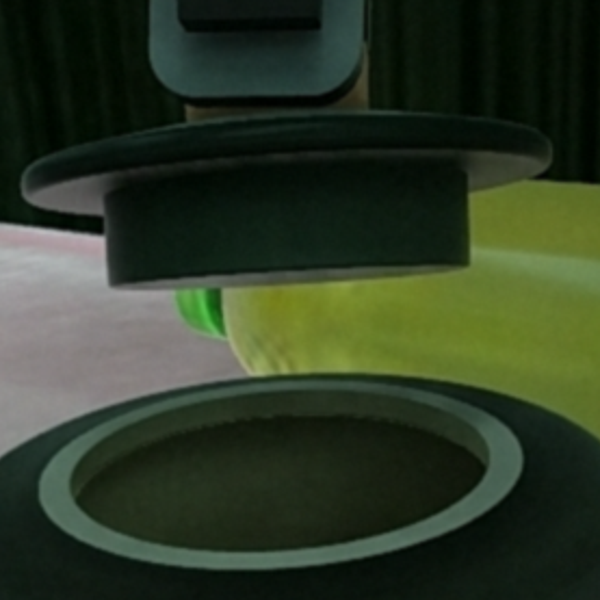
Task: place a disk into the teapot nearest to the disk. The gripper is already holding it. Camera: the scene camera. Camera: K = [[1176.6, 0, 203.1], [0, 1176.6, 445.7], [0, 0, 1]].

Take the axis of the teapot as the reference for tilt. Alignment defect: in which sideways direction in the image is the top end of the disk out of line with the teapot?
Right

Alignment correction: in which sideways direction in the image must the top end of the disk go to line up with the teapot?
Left

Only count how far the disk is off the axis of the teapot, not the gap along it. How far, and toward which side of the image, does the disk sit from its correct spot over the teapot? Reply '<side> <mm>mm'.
right 2.9mm

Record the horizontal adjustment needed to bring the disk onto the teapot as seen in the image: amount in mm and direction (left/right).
2.9 mm left

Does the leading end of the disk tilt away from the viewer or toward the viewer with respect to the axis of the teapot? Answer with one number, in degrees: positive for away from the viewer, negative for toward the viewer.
-16

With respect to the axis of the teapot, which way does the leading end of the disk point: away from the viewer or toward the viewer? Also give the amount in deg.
Toward, 16°

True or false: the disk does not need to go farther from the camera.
True

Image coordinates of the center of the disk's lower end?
(287, 279)

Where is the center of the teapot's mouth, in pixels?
(276, 456)

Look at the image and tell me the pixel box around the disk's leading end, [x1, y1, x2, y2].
[108, 265, 470, 290]

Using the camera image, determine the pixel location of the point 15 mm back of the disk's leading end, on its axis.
(281, 148)

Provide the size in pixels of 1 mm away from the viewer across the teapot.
3.1

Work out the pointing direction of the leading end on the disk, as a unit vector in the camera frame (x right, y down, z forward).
[0.05, 0.99, 0.10]

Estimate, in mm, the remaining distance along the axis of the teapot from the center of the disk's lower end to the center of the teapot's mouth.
21.2 mm

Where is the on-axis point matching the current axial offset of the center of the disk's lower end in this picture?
(262, 286)

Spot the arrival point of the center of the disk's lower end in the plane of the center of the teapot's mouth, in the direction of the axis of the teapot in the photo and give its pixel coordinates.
(298, 446)

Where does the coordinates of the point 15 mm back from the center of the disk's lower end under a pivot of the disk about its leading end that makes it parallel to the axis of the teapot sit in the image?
(278, 148)
